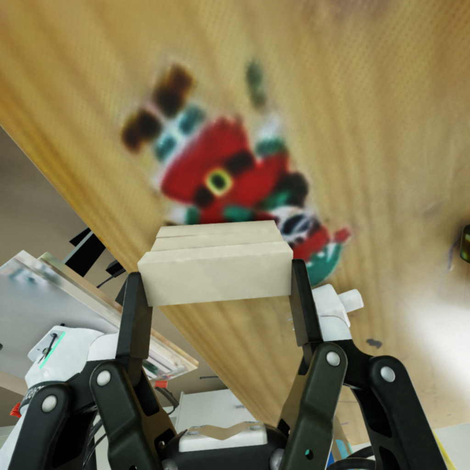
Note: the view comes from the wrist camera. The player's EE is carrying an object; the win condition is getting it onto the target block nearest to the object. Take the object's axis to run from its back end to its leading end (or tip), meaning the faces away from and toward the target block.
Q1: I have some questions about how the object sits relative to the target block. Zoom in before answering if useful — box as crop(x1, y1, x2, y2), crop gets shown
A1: crop(100, 130, 370, 400)
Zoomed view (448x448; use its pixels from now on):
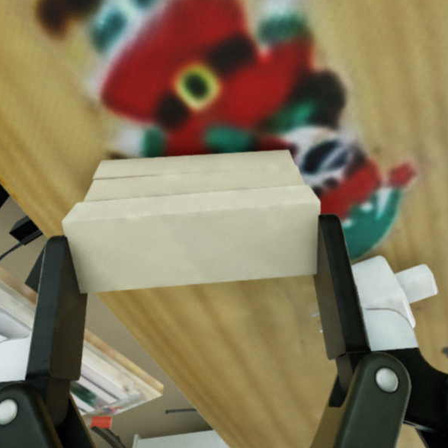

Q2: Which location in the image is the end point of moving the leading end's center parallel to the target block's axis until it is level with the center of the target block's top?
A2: x=197, y=216

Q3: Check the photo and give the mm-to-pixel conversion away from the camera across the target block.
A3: 2.3

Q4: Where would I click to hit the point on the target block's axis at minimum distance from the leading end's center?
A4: x=196, y=233

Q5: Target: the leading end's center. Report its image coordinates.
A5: x=196, y=227

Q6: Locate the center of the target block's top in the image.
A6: x=197, y=221

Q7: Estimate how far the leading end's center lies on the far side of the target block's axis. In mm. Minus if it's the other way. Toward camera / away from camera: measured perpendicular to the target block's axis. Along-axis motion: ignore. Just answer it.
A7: -2.4

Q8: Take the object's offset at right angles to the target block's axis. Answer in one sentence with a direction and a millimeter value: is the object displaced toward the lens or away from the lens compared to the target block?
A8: It is displaced 2.4 mm toward the lens.

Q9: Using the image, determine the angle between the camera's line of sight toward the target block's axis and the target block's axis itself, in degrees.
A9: 37 deg

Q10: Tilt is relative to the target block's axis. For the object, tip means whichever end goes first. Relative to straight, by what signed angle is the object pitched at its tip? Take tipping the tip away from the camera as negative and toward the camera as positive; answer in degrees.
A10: -12°

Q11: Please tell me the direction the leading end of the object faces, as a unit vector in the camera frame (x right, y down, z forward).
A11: [-0.04, -0.32, 0.95]

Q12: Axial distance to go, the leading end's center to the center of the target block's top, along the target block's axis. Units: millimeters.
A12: 6.5 mm
